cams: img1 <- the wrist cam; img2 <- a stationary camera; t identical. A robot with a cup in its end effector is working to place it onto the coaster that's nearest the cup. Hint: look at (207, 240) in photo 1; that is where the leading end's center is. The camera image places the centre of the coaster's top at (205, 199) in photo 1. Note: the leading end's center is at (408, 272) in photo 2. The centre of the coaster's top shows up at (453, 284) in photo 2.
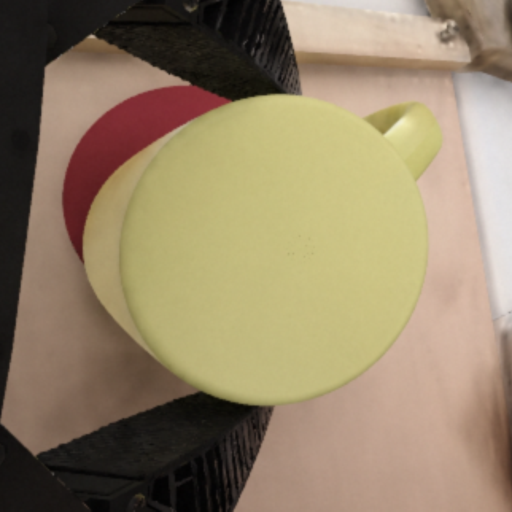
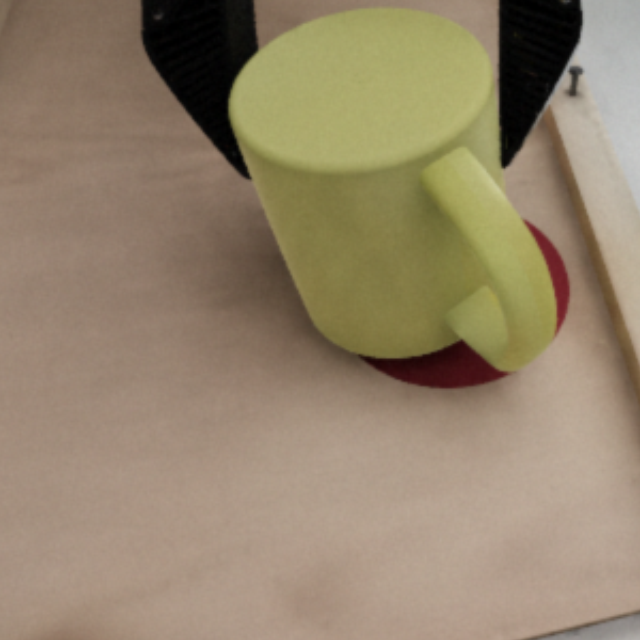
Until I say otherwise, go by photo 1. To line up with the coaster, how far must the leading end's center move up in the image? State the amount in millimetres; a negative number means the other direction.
16.9

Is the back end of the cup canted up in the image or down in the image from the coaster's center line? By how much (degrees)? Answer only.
7° down

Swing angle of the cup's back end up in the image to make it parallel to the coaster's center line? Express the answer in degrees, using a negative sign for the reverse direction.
7
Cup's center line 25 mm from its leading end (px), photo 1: (225, 242)
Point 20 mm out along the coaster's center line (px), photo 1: (219, 191)
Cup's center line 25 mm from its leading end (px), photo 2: (397, 228)
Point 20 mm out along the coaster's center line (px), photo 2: (453, 251)
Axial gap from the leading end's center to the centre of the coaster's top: 7.4 mm
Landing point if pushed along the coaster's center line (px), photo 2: (409, 284)
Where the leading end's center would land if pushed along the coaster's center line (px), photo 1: (202, 242)
